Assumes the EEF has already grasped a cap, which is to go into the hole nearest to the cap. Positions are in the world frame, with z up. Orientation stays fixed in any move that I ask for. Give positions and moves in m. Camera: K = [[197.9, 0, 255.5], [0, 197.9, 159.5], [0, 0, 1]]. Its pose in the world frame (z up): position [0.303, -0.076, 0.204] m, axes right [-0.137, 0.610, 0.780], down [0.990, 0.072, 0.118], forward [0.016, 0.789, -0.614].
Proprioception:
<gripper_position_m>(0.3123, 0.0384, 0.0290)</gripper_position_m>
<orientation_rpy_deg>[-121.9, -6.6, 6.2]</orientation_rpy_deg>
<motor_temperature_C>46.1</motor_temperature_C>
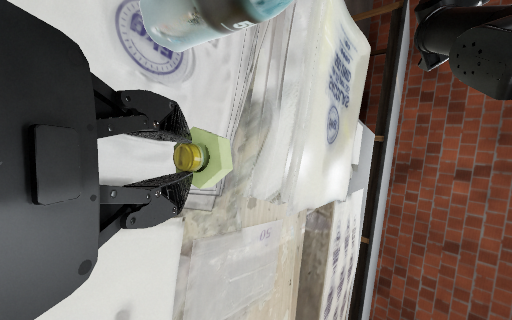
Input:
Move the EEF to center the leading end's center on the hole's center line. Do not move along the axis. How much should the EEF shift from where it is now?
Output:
(-0.0005, 0.0005, 0.0015)

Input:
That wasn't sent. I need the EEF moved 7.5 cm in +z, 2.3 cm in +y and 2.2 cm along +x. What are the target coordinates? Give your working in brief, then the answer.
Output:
Now at (0.3123, 0.0384, 0.0290)
Move by (0.0220, 0.0230, 0.0750)
x: 0.3123 + 0.0220 = 0.3343
y: 0.0384 + 0.0230 = 0.0614
z: 0.0290 + 0.0750 = 0.1040
Answer: (0.3343, 0.0614, 0.1040)
